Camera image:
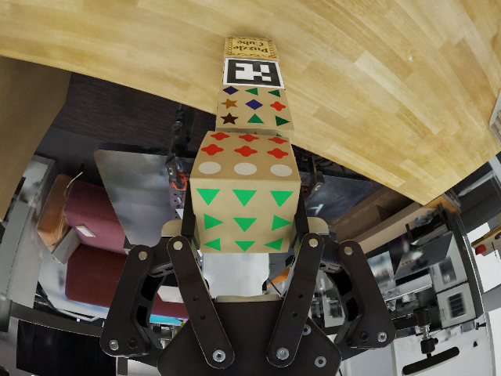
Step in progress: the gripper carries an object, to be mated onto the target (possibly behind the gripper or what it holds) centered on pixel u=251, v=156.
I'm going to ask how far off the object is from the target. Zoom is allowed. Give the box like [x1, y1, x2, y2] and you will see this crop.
[120, 70, 310, 260]
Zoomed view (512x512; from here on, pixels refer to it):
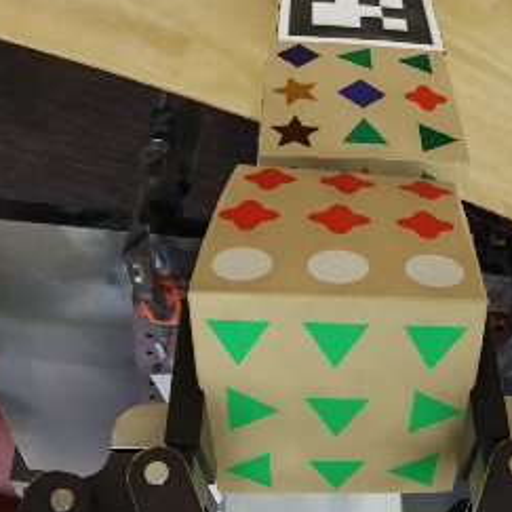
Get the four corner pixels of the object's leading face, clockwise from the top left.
(231, 163), (455, 180), (420, 351), (229, 340)
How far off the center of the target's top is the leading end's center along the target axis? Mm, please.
14.8 mm
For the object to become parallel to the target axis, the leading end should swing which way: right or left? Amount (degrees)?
Right, 1°
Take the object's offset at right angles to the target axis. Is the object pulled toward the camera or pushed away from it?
pulled
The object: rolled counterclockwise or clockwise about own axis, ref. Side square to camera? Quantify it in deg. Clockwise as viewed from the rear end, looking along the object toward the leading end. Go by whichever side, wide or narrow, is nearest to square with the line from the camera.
Clockwise, 7°
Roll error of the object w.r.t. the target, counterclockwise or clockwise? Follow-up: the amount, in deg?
Clockwise, 1°
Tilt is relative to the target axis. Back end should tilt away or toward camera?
away
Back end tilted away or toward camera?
toward
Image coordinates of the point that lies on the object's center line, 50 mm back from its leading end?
(339, 389)
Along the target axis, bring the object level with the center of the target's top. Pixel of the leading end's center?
(333, 225)
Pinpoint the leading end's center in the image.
(334, 265)
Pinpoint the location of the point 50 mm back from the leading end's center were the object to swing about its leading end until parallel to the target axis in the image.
(339, 434)
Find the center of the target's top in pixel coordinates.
(355, 232)
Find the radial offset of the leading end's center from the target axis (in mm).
7.1 mm
